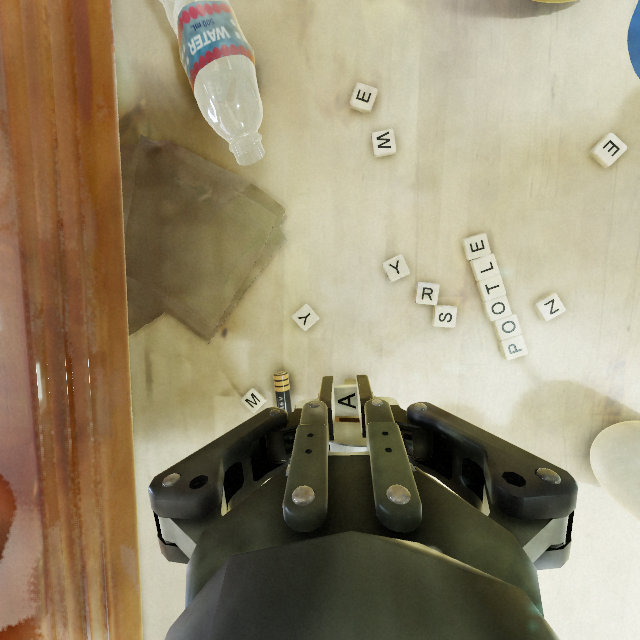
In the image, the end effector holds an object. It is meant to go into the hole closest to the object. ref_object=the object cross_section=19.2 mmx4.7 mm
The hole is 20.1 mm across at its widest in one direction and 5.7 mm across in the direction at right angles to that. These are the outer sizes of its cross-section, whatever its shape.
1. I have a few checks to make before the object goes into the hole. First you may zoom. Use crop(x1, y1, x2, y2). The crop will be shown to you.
crop(300, 340, 400, 440)
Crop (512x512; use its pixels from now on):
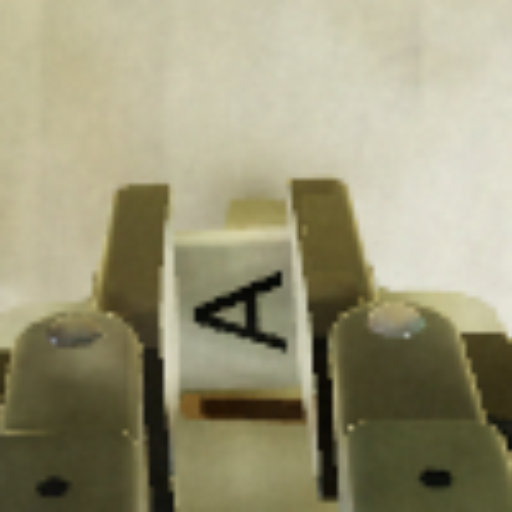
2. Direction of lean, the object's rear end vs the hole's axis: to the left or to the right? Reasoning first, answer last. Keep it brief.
Leading end at (239, 383)
10 mm back along its center line: (235, 306)
If it were straight, that would be at (239, 305)
The difference has a component of 4.4 px to the left
At about 8.11 px/mm, that's 4.4 / 8.11 = 0.5 mm
Its rear end leans asin(0.5 / 10) = 3° that way, so its leading end points to the right
=> Left
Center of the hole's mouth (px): (281, 410)
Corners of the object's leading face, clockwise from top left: (163, 377), (314, 373), (317, 389), (162, 393)
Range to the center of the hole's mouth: 18.9 cm
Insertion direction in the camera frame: [0.00, 1.00, 0.09]
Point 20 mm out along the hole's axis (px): (282, 254)
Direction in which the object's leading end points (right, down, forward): [0.06, 0.99, 0.10]
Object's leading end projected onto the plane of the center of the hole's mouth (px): (239, 409)
